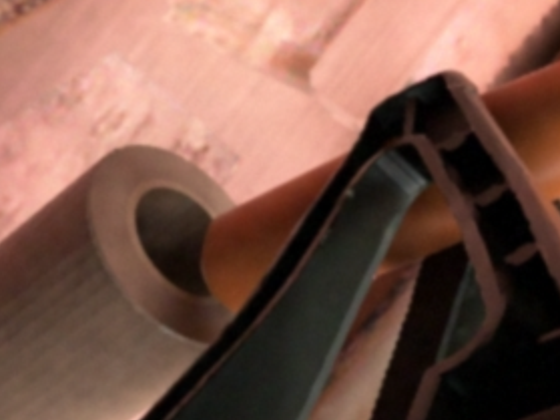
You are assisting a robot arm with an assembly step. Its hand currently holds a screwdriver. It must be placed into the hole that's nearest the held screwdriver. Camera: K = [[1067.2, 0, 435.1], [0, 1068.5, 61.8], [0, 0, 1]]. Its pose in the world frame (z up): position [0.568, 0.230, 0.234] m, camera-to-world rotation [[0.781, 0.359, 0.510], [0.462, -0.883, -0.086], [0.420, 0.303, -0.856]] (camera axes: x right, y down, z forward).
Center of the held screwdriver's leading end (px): (223, 274)
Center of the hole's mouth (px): (184, 240)
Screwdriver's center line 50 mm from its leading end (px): (518, 144)
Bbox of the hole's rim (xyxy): [134, 187, 231, 296]
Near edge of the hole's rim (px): (151, 263)
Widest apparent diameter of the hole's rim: 125 px
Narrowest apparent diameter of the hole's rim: 75 px
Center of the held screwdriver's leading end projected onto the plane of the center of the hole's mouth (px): (211, 282)
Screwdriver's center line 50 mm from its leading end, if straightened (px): (489, 79)
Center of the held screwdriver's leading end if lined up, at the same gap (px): (196, 231)
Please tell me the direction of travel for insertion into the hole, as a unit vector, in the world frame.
[-0.21, -0.88, -0.43]
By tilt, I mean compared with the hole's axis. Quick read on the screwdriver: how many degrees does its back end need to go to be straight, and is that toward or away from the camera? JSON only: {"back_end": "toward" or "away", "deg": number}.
{"back_end": "away", "deg": 4}
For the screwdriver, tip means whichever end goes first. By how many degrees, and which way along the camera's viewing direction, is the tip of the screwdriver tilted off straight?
4° away from the camera
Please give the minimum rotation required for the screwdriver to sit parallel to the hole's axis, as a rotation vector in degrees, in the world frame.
[-9, 0, 5]
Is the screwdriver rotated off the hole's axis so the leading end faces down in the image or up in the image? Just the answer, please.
Up
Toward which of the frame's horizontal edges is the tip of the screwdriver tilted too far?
Toward the top edge
